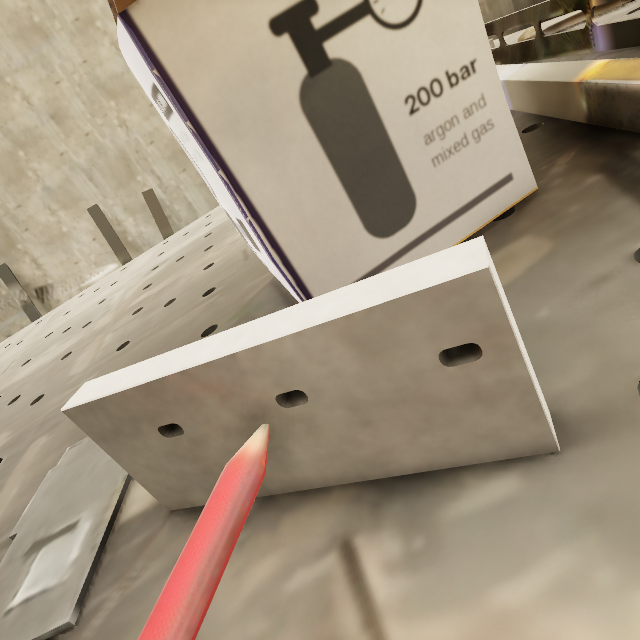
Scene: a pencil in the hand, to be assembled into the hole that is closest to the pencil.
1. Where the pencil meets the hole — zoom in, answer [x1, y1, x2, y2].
[150, 360, 370, 580]
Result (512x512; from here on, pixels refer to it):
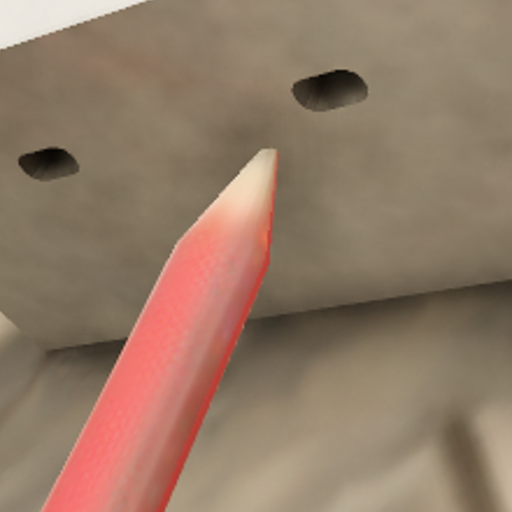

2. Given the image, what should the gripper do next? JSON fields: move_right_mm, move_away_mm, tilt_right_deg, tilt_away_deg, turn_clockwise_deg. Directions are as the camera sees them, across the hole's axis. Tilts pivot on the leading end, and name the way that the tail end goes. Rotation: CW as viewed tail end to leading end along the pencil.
{"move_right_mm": 4.5, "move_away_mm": -5.2, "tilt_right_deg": 3, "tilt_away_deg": -7, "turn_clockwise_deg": 0}

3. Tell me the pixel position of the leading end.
[269, 152]

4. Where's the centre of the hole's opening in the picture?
[329, 91]

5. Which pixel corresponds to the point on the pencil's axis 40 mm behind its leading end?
[117, 478]

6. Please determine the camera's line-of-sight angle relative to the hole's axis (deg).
48°

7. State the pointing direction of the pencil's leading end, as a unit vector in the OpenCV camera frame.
[0.29, -0.64, 0.71]

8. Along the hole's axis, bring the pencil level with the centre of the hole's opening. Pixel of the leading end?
[288, 104]

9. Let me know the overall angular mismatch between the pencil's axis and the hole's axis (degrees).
8°

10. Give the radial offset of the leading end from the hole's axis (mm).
7 mm
